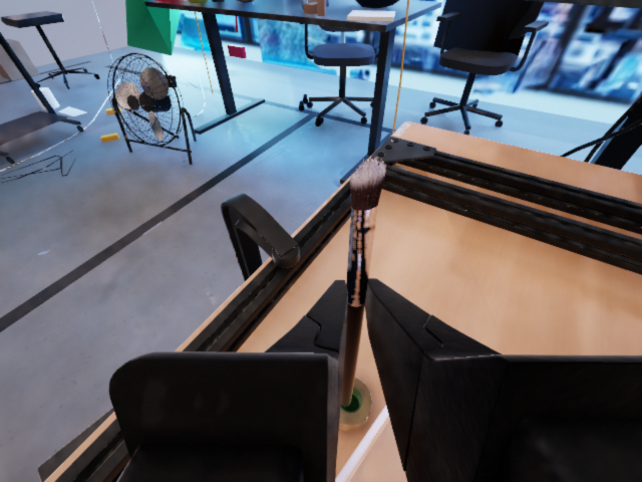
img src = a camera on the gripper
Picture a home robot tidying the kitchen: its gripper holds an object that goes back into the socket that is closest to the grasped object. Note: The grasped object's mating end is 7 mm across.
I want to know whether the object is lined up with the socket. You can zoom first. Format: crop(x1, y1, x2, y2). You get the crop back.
crop(290, 350, 400, 460)
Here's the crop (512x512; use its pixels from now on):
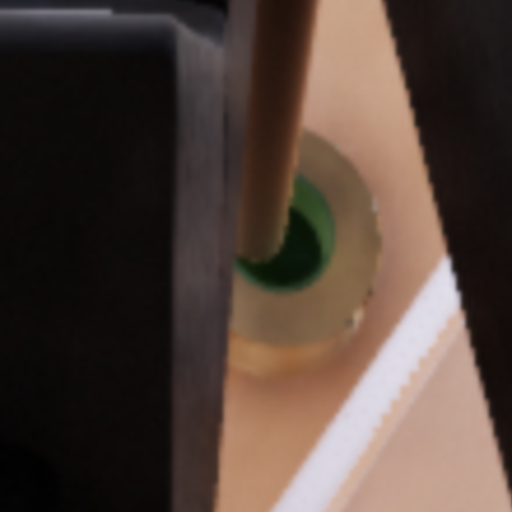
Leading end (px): (255, 237)
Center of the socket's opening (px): (278, 229)
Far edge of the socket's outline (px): (286, 176)
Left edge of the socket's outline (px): (228, 216)
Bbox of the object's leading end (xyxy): [228, 209, 282, 266]
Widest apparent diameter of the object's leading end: 58 px
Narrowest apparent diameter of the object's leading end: 53 px
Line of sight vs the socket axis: 16°
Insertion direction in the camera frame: [0.02, 0.70, 0.72]
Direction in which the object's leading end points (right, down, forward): [0.00, 0.80, 0.61]
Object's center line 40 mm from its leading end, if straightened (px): (273, 113)
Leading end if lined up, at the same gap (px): (279, 224)
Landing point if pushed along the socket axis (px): (254, 242)

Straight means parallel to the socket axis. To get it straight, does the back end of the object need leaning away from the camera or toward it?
Toward the camera

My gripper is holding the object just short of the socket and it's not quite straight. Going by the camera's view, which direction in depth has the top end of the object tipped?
Away from the camera

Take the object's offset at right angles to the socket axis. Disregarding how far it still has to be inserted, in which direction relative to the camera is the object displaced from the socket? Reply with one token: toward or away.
toward

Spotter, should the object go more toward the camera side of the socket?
No
